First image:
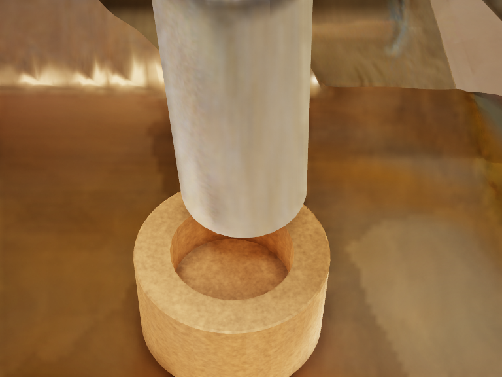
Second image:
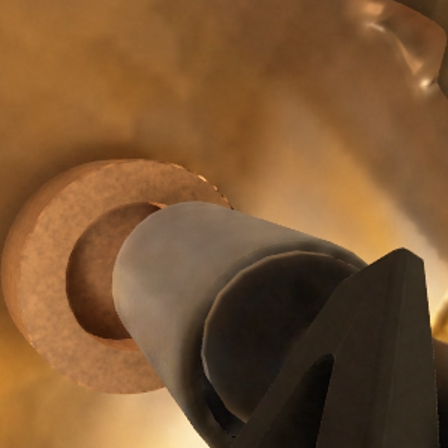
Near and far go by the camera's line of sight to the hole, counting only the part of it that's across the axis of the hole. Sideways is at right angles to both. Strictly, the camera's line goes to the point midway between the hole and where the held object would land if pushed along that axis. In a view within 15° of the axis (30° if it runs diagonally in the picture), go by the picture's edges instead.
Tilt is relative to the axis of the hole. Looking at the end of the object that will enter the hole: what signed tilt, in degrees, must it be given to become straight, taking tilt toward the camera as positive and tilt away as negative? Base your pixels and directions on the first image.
6°
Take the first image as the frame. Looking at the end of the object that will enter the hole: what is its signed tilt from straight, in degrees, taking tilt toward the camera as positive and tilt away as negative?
-6°
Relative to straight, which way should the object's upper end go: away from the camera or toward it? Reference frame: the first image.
Its upper end should go away from the camera.
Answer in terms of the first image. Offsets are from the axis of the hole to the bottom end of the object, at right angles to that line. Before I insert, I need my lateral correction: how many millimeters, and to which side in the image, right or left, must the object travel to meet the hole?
3.6 mm, left
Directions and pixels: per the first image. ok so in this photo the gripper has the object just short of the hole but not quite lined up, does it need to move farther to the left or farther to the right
farther to the left
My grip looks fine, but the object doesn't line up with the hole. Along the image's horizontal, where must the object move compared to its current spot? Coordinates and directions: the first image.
To the left of it.
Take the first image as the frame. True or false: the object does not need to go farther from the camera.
True
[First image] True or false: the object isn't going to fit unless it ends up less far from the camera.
True
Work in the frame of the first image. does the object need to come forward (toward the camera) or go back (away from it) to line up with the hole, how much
forward, 6.1 mm
